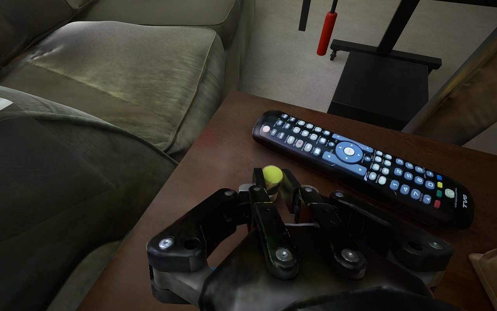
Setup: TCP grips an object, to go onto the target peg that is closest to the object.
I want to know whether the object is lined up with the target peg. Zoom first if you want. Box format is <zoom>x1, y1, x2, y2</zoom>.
<zoom>230, 120, 330, 220</zoom>
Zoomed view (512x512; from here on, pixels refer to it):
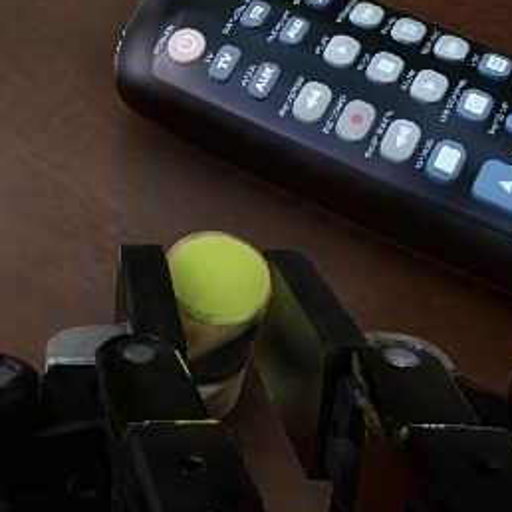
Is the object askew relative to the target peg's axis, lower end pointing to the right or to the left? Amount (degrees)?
left, 4°
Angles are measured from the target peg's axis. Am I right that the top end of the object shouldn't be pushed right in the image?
Yes
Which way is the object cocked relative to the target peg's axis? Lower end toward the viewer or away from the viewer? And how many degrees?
toward, 4°
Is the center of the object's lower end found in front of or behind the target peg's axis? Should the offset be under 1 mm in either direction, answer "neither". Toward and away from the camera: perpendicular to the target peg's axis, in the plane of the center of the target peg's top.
neither
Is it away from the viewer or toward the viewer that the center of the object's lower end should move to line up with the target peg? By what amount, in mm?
toward, 0.5 mm
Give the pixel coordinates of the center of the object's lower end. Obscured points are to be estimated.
(199, 332)
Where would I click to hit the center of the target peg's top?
(200, 339)
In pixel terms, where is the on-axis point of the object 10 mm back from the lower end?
(209, 303)
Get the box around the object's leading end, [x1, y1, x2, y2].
[149, 287, 250, 379]
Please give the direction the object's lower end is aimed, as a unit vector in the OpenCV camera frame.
[-0.07, 0.61, 0.79]
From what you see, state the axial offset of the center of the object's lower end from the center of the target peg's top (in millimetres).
1.7 mm
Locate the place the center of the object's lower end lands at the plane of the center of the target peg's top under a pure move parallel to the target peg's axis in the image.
(199, 336)
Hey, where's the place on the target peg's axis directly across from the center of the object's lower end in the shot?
(201, 334)
